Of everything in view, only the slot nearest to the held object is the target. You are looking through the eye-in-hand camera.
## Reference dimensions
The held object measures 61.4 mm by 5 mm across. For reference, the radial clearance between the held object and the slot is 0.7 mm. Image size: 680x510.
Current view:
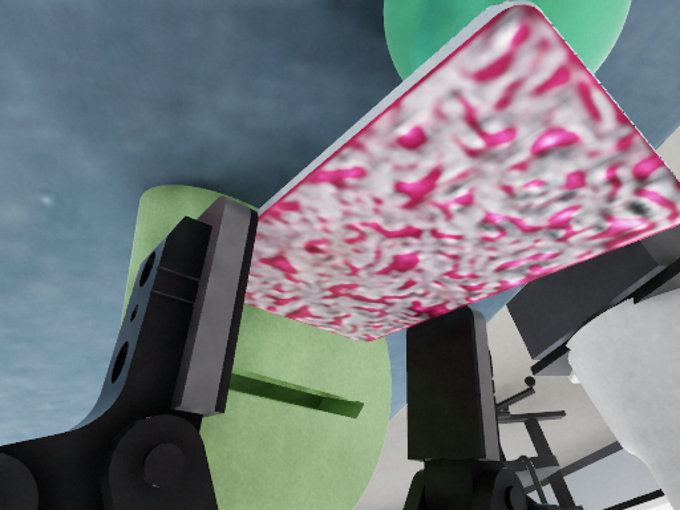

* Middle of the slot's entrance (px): (303, 396)
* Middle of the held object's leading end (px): (287, 311)
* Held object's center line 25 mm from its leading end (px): (346, 279)
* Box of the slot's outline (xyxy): [222, 371, 363, 417]
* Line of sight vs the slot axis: 42°
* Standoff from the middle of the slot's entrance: 20.5 mm
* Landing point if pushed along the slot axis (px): (244, 313)
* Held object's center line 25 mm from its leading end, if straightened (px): (355, 309)
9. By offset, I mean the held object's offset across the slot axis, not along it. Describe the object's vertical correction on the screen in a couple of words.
Move it down
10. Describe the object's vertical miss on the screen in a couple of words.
Too far up
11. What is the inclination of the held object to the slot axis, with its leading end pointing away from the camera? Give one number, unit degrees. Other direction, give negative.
6
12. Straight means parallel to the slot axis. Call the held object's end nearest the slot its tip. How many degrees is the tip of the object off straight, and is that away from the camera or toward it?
6°, away from the camera
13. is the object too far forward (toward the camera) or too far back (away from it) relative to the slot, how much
too far forward, 27.0 mm
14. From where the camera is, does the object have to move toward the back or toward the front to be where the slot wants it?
back
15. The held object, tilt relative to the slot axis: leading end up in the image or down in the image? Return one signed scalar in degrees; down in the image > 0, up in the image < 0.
16
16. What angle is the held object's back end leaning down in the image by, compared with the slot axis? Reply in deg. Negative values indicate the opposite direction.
-16
